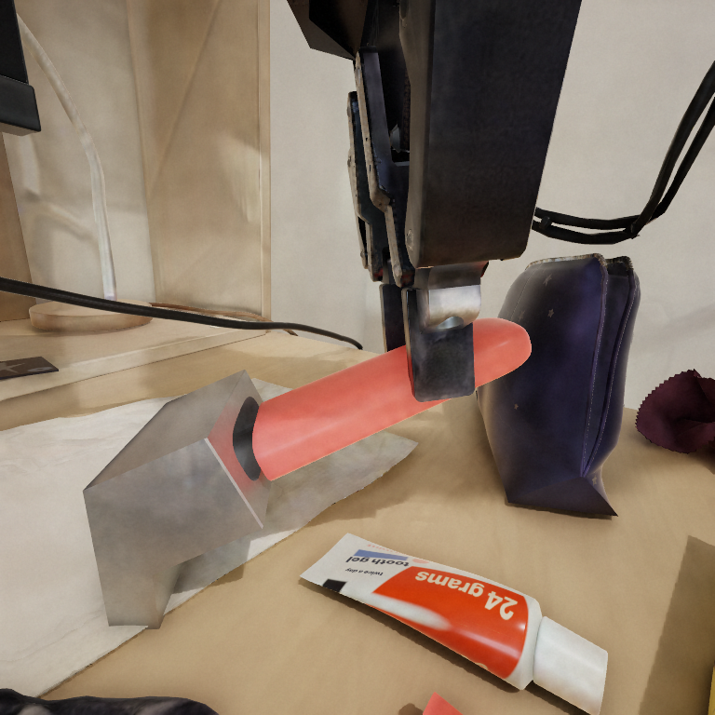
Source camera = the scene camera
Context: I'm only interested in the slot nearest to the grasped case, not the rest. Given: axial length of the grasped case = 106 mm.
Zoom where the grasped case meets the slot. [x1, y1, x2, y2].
[220, 230, 600, 610]
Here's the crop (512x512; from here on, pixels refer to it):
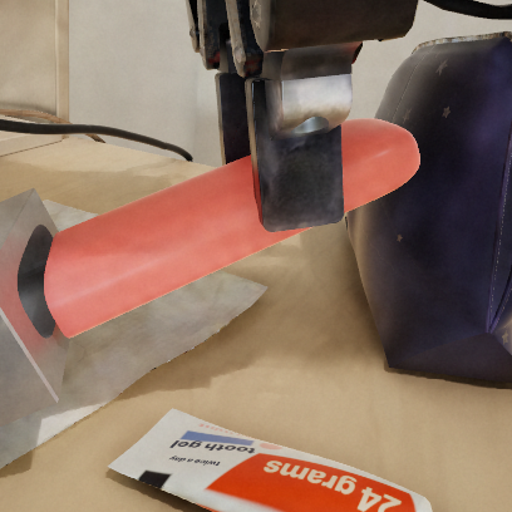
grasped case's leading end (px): x=62, y=279
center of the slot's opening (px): x=44, y=274
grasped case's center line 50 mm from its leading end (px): x=219, y=212
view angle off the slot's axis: 69.7°
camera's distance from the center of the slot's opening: 14.6 cm
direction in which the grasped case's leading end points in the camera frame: [-0.92, 0.40, 0.01]
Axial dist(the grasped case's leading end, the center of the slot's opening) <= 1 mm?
no
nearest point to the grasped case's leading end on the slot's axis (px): x=52, y=270
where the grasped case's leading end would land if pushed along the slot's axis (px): x=54, y=282
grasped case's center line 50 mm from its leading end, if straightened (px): x=219, y=212
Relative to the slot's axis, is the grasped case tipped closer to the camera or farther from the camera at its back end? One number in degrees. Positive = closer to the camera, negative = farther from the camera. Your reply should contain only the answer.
-0.2
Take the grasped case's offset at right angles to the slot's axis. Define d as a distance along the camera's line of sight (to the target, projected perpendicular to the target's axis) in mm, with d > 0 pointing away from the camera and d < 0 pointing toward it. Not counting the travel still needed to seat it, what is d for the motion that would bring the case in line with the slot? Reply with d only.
-5
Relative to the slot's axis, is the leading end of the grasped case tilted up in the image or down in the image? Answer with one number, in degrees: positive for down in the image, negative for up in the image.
0.2
